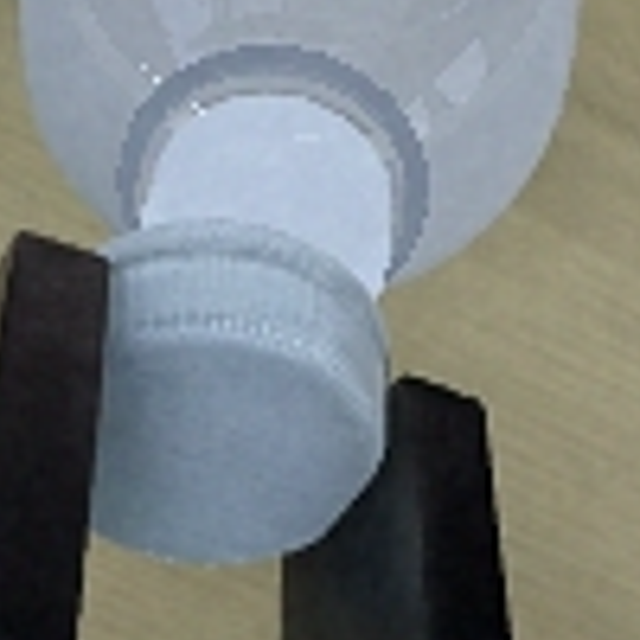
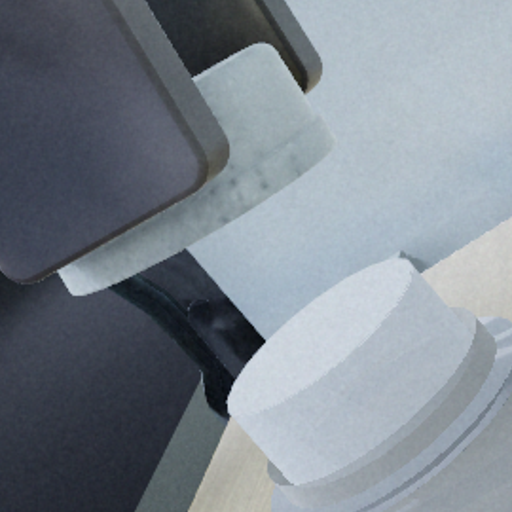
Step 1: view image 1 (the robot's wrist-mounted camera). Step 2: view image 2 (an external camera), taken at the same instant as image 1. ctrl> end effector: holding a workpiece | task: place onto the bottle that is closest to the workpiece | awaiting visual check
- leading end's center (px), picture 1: (212, 348)
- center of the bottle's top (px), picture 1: (263, 253)
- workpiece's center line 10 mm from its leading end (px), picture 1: (206, 444)
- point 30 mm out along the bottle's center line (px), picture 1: (230, 473)
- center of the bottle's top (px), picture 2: (316, 334)
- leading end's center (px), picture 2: (203, 218)
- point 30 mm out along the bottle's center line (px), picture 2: (109, 97)
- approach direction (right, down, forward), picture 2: [0.66, 0.75, 0.05]
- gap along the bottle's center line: 16.0 mm
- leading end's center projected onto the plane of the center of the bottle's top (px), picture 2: (315, 346)
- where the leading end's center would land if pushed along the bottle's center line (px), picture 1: (231, 242)
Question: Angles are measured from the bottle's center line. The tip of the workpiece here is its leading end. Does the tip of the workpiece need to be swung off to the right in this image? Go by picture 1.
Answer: Yes.
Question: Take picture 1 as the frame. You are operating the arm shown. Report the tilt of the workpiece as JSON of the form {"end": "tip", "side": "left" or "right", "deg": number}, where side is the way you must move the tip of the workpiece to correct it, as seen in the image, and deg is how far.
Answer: {"end": "tip", "side": "right", "deg": 5}
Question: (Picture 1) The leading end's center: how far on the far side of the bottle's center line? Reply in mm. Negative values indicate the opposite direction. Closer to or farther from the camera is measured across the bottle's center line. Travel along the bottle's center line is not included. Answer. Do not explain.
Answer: -0.5
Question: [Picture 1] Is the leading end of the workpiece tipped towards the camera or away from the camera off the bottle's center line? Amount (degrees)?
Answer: 10° towards
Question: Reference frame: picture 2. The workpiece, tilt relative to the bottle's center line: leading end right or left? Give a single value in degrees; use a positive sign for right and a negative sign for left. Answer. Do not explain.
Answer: -10
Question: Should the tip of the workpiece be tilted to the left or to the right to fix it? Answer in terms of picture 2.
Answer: The tip should be tilted to the right.
